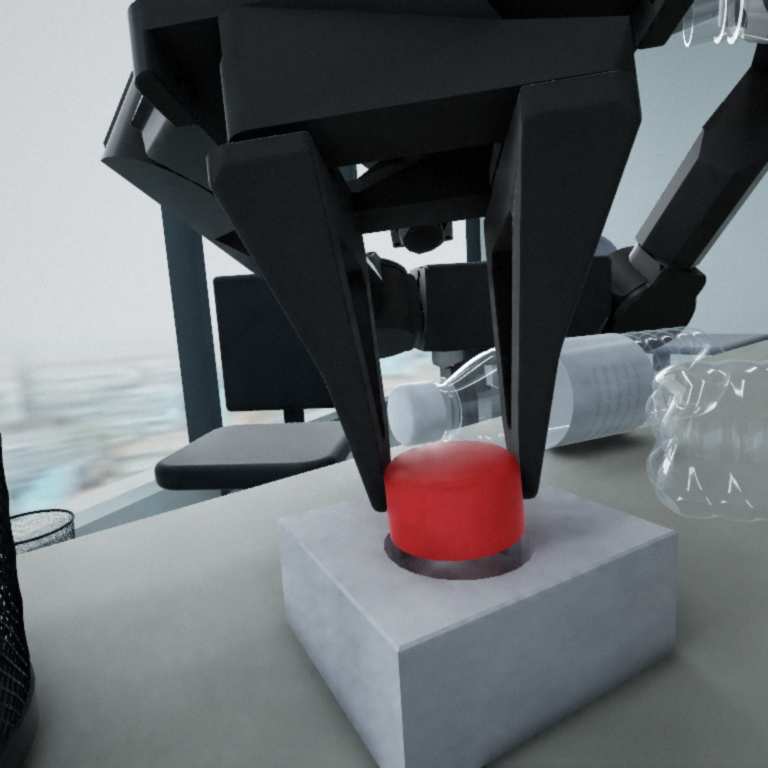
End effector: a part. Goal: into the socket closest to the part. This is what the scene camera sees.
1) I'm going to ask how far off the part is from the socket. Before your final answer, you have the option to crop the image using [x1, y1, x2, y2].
[330, 430, 620, 720]
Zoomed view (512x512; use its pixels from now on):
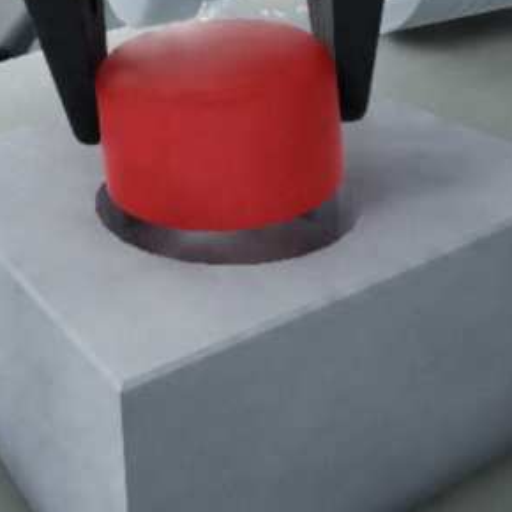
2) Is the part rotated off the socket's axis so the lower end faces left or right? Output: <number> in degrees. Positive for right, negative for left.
3
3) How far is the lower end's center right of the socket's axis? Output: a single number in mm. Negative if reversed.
-0.2
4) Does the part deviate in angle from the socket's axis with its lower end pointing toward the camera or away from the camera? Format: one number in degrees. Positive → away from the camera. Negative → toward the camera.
2
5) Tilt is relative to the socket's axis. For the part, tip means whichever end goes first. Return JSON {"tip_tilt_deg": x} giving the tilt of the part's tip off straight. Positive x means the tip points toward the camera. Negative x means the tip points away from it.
{"tip_tilt_deg": -2}
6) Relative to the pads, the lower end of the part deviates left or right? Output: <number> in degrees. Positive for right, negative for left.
0
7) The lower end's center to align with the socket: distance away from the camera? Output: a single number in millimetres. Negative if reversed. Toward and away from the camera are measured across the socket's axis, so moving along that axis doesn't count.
-0.6
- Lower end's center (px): [223, 169]
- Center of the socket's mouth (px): [225, 195]
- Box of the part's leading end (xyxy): [106, 121, 345, 231]
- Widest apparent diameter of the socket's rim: 267 px
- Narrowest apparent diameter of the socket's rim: 122 px
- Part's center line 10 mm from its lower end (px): [215, 96]
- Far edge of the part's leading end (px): [221, 121]
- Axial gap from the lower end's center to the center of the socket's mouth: 3.3 mm
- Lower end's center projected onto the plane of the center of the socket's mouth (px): [224, 193]
